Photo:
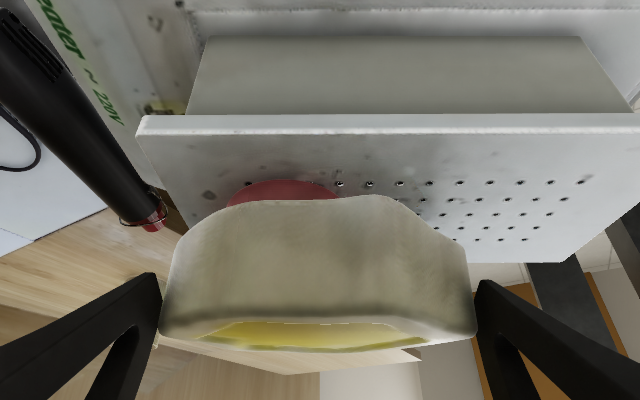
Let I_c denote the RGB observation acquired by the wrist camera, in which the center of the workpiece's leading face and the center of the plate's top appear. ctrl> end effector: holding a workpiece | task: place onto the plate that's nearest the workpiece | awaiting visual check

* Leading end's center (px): (318, 251)
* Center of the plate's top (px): (403, 215)
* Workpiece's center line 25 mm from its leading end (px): (317, 326)
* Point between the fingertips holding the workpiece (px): (317, 291)
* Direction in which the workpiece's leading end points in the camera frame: [0.01, -0.88, 0.47]
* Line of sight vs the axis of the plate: 59 deg
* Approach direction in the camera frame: [0.00, -0.82, 0.57]
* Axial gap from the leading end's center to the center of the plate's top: 15.1 mm
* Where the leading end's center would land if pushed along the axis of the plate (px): (318, 214)
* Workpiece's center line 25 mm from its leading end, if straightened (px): (318, 324)

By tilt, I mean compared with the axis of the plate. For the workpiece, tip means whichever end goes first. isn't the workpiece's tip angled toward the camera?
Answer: yes

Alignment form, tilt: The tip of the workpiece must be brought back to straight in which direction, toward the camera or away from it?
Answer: The tip must be brought back 6° away from the camera.

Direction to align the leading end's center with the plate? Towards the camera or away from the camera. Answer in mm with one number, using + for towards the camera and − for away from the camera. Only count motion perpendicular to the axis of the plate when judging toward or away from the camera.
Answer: -5.1

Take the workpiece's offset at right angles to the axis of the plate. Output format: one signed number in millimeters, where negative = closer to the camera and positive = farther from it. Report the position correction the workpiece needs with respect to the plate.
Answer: 5.1

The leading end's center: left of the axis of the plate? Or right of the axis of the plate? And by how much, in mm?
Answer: Left, 31.3 mm

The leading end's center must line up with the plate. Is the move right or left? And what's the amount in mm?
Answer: Right, 31.3 mm

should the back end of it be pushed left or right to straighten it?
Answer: right

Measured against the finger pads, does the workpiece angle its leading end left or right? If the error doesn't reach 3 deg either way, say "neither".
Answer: neither
